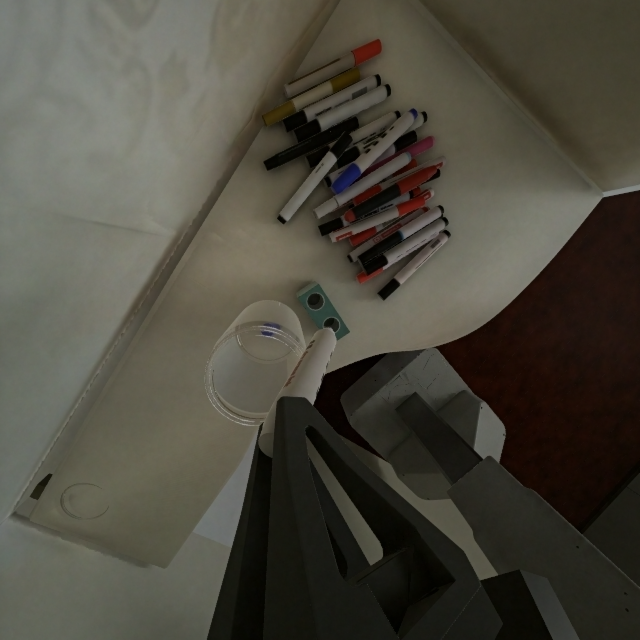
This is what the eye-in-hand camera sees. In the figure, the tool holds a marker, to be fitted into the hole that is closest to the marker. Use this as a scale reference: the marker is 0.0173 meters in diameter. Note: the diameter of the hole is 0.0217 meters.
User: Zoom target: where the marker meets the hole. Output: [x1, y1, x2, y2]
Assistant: [280, 270, 400, 390]
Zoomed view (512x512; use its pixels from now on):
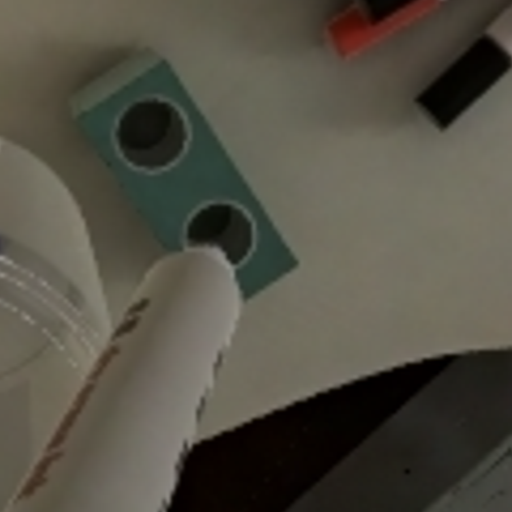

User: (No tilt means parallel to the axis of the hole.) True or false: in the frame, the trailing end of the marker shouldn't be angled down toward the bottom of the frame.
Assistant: True

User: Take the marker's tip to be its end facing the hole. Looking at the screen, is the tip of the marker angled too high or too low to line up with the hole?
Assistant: Too high

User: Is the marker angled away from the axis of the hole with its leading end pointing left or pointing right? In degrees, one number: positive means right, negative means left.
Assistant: 19

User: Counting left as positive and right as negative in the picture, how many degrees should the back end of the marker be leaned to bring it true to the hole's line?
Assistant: -19°

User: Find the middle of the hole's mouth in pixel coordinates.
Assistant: [151, 134]

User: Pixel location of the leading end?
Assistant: [215, 248]

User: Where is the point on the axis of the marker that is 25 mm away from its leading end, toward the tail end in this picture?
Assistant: [190, 301]

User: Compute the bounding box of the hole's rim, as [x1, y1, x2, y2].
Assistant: [116, 99, 186, 169]

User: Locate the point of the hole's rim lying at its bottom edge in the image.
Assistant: [151, 169]

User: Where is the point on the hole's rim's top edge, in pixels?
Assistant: [151, 99]

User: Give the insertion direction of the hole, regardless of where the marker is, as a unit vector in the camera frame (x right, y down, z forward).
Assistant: [-0.13, -0.21, 0.97]

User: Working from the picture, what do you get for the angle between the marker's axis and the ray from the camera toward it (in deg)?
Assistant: 23°

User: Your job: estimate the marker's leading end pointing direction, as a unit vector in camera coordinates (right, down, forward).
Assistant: [0.21, -0.33, 0.92]

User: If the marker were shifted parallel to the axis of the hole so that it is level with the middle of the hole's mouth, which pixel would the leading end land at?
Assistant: [139, 137]

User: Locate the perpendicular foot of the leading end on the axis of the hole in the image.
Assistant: [235, 244]
